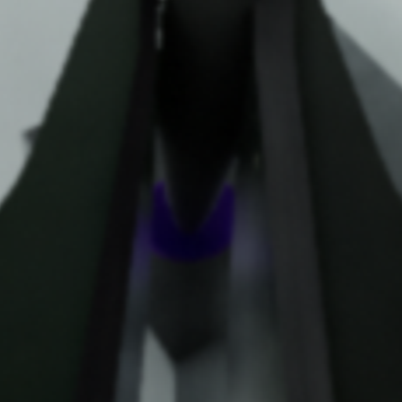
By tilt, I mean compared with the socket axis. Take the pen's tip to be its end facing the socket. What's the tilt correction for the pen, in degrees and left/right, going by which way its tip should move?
5° right
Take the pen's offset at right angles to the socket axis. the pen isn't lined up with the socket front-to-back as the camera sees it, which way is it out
forward, toward the camera
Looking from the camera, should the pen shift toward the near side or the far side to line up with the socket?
Far side
